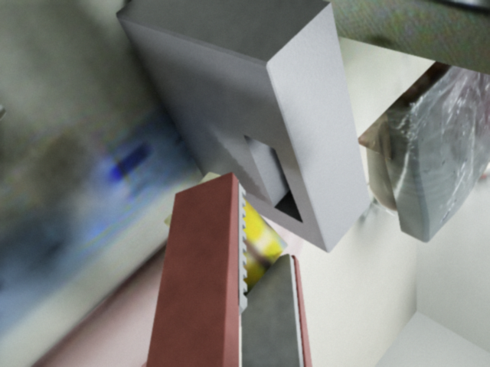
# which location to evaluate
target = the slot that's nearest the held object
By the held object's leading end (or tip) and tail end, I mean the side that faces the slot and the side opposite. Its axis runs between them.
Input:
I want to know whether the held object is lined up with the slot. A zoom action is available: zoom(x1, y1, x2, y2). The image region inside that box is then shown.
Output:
zoom(180, 80, 360, 260)
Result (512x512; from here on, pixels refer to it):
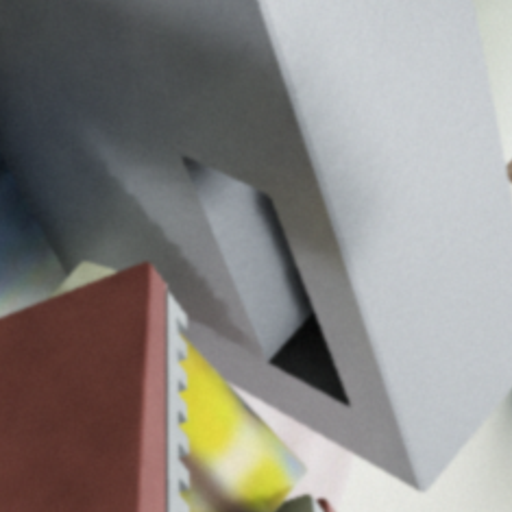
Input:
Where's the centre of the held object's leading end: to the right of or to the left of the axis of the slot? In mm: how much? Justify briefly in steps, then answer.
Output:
Leading end at (200, 366), slot at (270, 288)
Gap along the axis ≈ 12.8 mm
Pushed straight in, it lands at (271, 290)
Its miss has a component of 2.1 px to the right
Scale that way ≈ 8.57 px/mm
Offset = 2.1 / 8.57 = 0.2 mm
=> 0.2 mm right
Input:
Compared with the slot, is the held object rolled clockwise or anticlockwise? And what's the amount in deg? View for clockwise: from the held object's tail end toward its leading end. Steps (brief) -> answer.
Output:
Across its leading end, its midline runs from (104, 264) to (288, 459)
Matched to the slot, that would run from (141, 283) to (251, 438)
So it's rolled about 24° anticlockwise
=> 24 degrees anticlockwise
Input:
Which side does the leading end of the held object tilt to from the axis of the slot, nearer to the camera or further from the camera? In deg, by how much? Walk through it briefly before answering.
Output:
If it were straight, the held object would be seen about 72° from end-on
It's seen about 79° from end-on
Its tail end leans 79 - 72 = 7° further from the camera, so its leading end points nearer to the camera
=> 7 degrees nearer
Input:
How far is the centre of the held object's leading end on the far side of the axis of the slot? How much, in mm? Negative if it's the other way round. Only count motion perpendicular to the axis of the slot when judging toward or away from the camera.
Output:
0.3
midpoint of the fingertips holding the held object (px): (174, 433)
